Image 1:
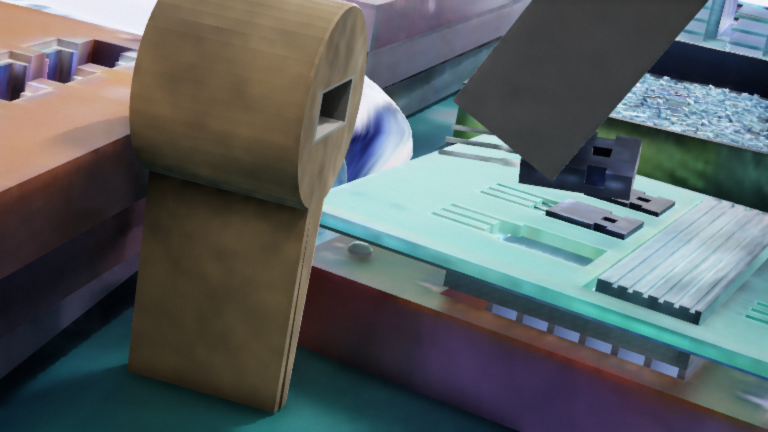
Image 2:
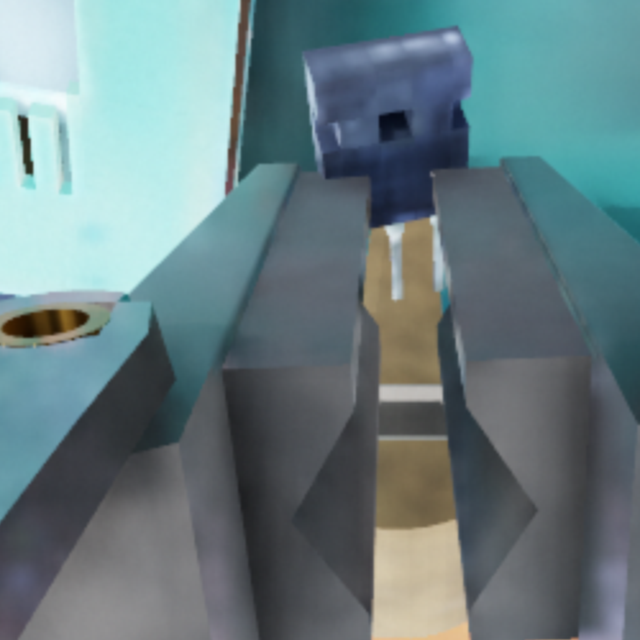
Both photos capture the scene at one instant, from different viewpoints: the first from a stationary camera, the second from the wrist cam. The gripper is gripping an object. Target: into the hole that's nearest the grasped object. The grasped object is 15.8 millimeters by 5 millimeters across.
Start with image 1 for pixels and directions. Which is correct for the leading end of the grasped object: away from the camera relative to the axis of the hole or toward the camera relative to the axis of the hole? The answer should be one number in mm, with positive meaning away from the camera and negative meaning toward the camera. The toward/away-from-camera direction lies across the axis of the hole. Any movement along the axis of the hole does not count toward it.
-0.1
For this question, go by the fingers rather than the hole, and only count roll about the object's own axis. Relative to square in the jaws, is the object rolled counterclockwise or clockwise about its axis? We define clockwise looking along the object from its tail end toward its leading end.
counterclockwise
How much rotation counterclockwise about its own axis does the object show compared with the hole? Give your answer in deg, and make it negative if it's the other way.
+16
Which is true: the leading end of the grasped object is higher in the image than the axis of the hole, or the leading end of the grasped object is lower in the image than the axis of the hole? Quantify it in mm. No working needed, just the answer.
lower, 0.8 mm
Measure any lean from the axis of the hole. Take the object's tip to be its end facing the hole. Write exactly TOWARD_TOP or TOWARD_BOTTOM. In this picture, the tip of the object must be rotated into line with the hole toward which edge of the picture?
TOWARD_TOP
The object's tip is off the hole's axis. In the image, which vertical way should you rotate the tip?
Up
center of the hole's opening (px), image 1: (334, 108)
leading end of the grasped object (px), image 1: (445, 138)
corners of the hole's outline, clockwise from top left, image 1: (323, 93), (352, 78), (344, 121), (315, 140)
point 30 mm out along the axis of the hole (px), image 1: (482, 143)
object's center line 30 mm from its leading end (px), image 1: (601, 163)
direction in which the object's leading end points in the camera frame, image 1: [-0.96, -0.16, 0.22]
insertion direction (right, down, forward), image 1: [-0.95, -0.24, 0.20]
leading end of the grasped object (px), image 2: (398, 298)
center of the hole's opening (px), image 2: (399, 411)
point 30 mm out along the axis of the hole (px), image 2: (394, 261)
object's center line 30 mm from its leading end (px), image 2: (390, 109)
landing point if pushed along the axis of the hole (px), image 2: (401, 407)
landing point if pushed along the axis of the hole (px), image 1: (333, 112)
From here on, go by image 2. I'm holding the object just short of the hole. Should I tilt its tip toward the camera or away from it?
Toward the camera.
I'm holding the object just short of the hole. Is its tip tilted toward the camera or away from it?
Away from the camera.
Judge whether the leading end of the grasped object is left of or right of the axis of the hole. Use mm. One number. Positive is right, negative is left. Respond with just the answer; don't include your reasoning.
+0.3
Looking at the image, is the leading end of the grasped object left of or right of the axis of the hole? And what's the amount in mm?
right, 0.3 mm
